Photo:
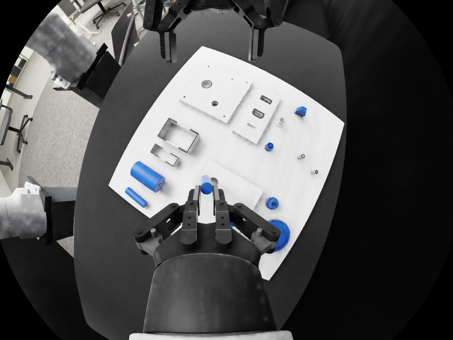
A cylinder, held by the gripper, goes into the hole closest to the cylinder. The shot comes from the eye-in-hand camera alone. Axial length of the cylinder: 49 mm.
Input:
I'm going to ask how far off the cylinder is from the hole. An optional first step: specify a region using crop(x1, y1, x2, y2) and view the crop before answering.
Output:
crop(170, 120, 270, 220)
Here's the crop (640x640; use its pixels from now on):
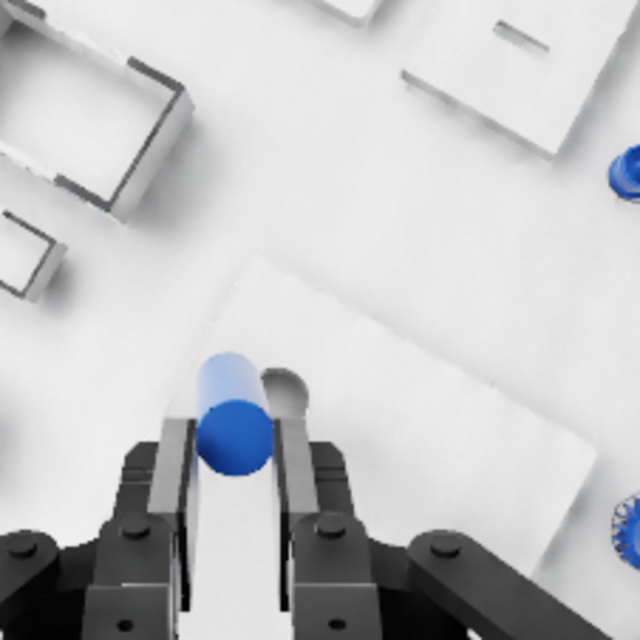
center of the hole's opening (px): [277, 399]
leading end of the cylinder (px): [228, 384]
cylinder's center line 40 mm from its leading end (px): [233, 427]
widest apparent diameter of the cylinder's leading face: 66 px
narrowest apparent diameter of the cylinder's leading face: 64 px
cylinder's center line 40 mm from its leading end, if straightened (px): [205, 379]
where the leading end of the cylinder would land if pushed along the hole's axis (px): [237, 386]
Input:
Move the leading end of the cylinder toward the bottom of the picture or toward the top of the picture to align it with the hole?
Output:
down
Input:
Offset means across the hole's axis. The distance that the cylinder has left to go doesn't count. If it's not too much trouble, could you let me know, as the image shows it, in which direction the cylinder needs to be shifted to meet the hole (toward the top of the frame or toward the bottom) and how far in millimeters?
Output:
Toward the bottom of the frame, 3.5 mm
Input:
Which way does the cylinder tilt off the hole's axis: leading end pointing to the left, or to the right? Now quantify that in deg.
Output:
left, 8 deg
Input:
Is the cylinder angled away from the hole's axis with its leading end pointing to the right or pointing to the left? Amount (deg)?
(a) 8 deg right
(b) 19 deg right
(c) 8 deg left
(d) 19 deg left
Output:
c
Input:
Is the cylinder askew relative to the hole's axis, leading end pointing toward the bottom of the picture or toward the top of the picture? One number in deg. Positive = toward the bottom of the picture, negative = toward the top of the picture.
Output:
-14
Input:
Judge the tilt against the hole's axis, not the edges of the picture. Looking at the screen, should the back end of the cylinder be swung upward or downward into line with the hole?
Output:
upward
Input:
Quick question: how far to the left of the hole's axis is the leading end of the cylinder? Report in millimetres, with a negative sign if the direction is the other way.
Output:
+10.5
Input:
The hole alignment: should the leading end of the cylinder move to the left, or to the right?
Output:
right
